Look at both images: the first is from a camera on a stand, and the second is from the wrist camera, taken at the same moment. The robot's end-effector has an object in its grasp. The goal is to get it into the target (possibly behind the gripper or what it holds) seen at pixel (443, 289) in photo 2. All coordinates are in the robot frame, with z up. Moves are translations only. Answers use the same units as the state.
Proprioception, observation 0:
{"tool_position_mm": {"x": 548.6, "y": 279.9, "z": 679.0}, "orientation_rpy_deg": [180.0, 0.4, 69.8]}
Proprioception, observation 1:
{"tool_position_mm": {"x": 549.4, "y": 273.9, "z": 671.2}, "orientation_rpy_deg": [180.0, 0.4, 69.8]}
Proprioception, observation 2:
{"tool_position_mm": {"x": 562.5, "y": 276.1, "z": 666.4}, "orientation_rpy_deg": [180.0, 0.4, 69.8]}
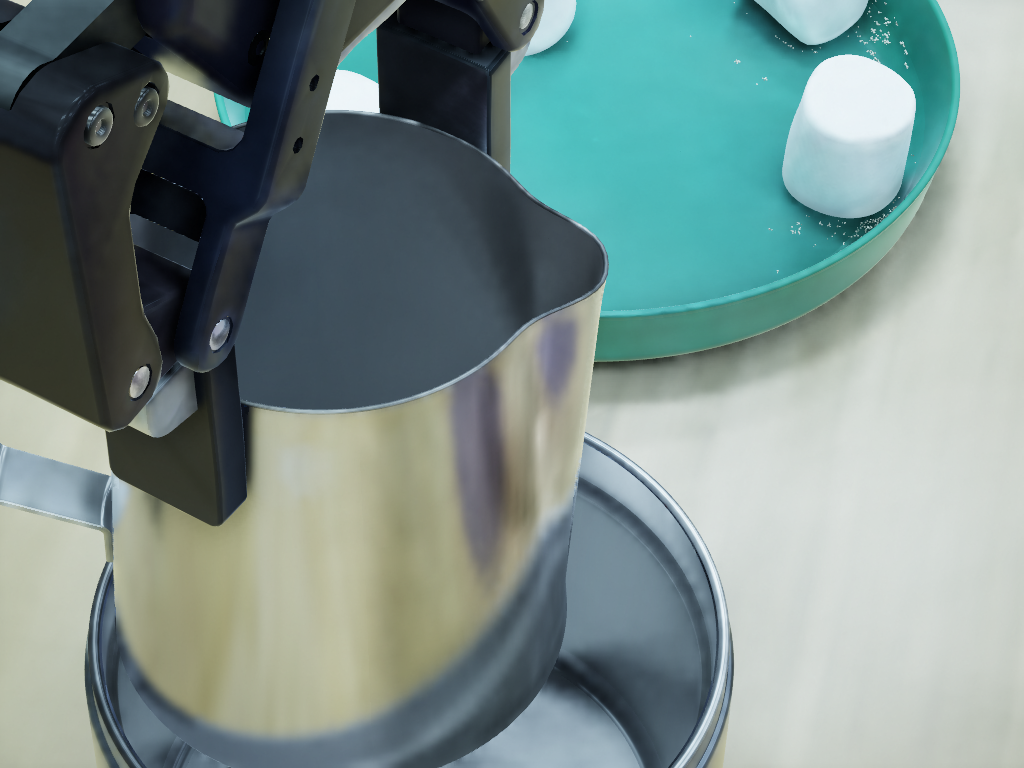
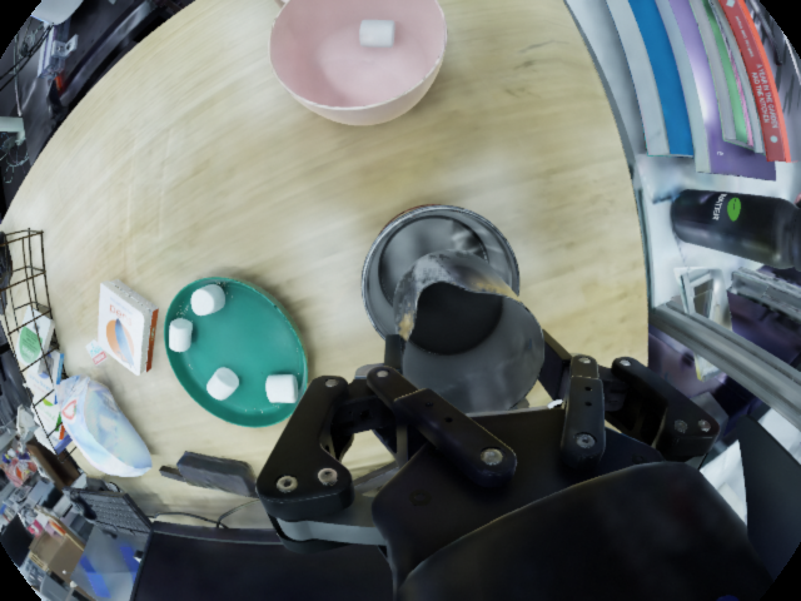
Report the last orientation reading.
[180.0, 0.4, 69.8]
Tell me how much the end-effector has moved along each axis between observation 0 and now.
{"x": 13.9, "y": -3.8, "z": -12.6}
